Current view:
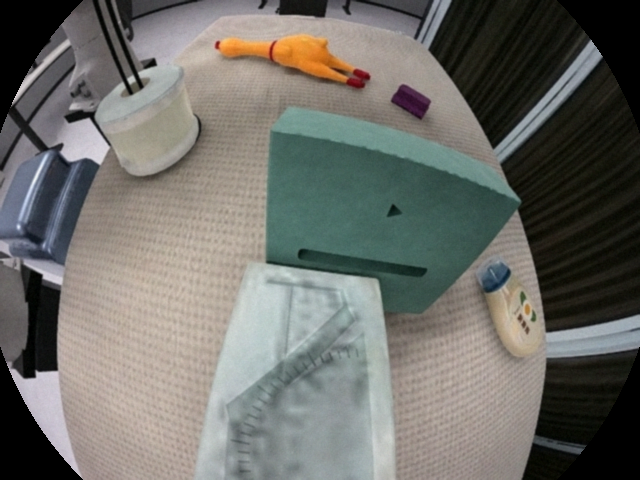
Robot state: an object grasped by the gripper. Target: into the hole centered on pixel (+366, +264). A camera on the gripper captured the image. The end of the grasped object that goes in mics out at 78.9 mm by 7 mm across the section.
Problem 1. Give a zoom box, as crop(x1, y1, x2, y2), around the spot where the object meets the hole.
crop(170, 110, 540, 480)
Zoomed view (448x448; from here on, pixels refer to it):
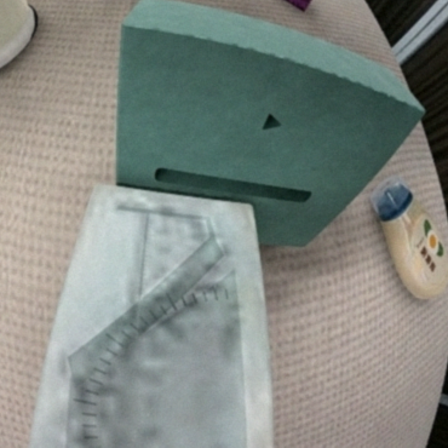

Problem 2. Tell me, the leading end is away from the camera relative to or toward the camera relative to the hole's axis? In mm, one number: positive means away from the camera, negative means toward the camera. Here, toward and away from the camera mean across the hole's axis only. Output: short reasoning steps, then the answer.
Leading end at (174, 196), hole at (238, 187)
Gap along the axis ≈ 4.4 mm
Pushed straight in, it lands at (175, 189)
Its miss has a component of 2.8 px away from the camera
Scale that way ≈ 1.24 px/mm
Offset = 2.8 / 1.24 = 2.3 mm
Answer: 2.3

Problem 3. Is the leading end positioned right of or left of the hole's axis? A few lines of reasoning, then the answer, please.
Leading end at (174, 196), hole at (238, 187)
Gap along the axis ≈ 4.4 mm
Pushed straight in, it lands at (175, 189)
Its miss has a component of 63.5 px left
Scale that way ≈ 2.04 px/mm
Offset = 63.5 / 2.04 = 31.1 mm
Answer: left

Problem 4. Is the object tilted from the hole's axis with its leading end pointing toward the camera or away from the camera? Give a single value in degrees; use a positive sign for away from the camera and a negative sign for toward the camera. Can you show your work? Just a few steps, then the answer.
If it were straight, the object would be seen about 54° from end-on
It's seen about 48° from end-on
Its rear end leans 54 - 48 = 6° toward the camera, so its leading end points away from the camera
Answer: 6

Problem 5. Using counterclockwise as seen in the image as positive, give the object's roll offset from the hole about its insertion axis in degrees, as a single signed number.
2

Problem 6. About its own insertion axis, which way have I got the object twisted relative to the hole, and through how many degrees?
Counterclockwise, through 2 degrees.

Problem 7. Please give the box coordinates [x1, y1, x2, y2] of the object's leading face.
[96, 180, 252, 210]

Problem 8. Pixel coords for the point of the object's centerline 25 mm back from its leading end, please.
(170, 239)

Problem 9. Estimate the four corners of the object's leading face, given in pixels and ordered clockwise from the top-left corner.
(96, 180), (252, 202), (248, 210), (97, 189)

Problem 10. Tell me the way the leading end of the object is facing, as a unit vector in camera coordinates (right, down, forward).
[0.06, -0.64, 0.77]

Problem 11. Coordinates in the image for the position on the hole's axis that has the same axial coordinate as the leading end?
(239, 194)
